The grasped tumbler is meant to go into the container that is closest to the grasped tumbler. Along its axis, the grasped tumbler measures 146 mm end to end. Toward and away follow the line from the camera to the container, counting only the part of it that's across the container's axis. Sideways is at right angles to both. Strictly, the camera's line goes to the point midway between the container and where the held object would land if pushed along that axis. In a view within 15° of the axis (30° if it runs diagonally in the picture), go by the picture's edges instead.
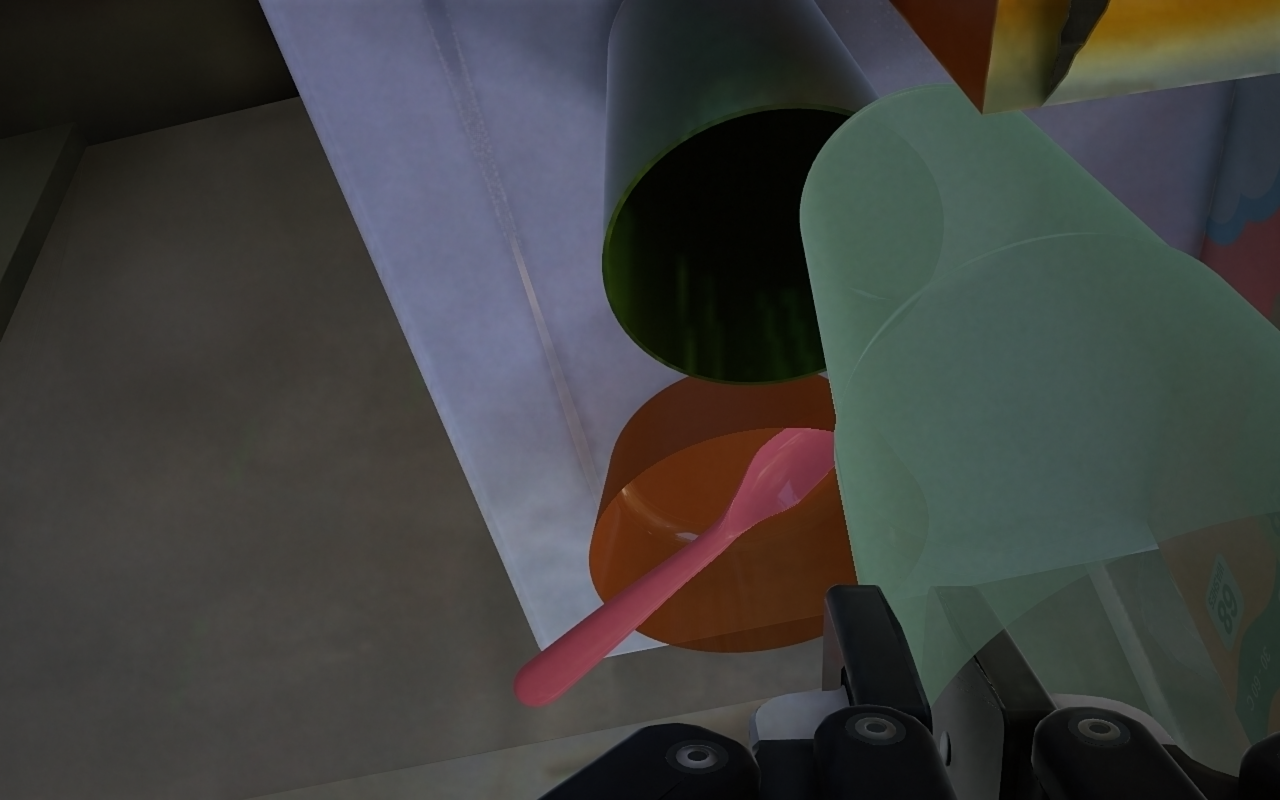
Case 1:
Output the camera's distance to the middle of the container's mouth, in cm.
28.3 cm
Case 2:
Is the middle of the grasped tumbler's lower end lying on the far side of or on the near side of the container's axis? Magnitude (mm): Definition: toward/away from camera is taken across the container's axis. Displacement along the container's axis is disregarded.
4 mm to the near side
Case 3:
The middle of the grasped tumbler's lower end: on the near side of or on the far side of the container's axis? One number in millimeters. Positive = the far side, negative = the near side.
-4
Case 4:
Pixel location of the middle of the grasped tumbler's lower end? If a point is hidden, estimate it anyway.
(920, 197)
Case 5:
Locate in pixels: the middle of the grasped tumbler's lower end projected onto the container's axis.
(776, 269)
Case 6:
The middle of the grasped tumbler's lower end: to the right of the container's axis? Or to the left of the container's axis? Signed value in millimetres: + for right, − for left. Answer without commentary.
34
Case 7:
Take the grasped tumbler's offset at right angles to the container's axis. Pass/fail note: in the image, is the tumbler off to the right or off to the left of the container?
Off to the right
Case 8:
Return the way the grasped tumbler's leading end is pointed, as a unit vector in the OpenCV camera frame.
[-0.07, -0.59, 0.81]
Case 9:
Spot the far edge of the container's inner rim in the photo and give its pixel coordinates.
(820, 368)
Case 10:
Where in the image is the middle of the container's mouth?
(773, 256)
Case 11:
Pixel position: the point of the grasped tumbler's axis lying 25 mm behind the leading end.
(952, 255)
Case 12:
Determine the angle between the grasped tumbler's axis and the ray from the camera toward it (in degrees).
31
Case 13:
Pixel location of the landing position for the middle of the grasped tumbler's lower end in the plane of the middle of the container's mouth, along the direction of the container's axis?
(915, 186)
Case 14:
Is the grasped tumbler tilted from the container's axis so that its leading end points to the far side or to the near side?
Far side
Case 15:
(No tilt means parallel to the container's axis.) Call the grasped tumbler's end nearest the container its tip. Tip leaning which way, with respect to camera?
Away from the camera.
